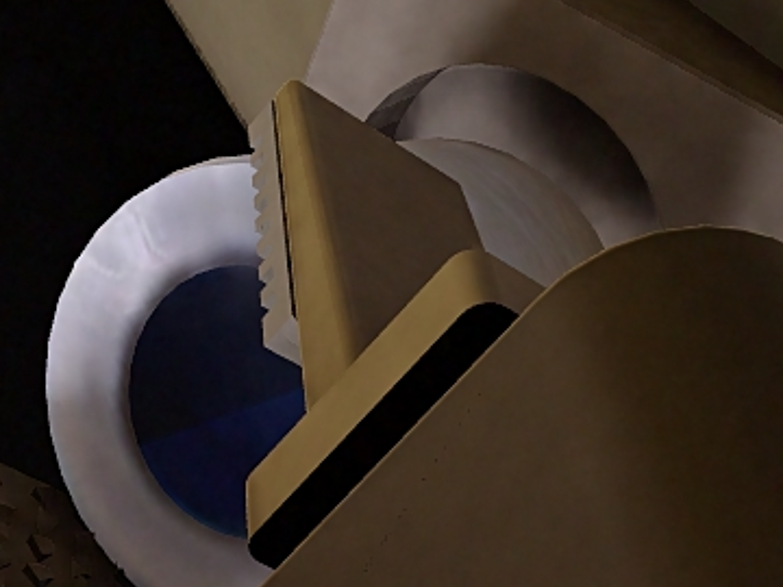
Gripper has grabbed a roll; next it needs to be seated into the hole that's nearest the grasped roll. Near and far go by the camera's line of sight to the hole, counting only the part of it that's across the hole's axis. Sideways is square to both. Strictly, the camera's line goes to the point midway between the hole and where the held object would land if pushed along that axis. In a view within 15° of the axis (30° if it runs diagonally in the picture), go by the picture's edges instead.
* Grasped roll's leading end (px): (439,335)
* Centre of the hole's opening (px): (492,243)
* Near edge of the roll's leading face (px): (599,235)
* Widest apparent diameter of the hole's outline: 364 px
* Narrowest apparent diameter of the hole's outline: 312 px
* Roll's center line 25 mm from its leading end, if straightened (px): (349,398)
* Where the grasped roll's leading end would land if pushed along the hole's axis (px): (517,281)
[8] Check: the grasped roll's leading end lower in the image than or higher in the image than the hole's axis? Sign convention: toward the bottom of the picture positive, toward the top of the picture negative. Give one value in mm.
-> 7.0
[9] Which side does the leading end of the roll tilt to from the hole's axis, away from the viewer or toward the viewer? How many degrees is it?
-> Away, 9°
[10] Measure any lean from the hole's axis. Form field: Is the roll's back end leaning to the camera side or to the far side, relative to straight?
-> The back end leans 9° to the camera side.
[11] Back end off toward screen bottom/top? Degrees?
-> Toward screen top, 7°
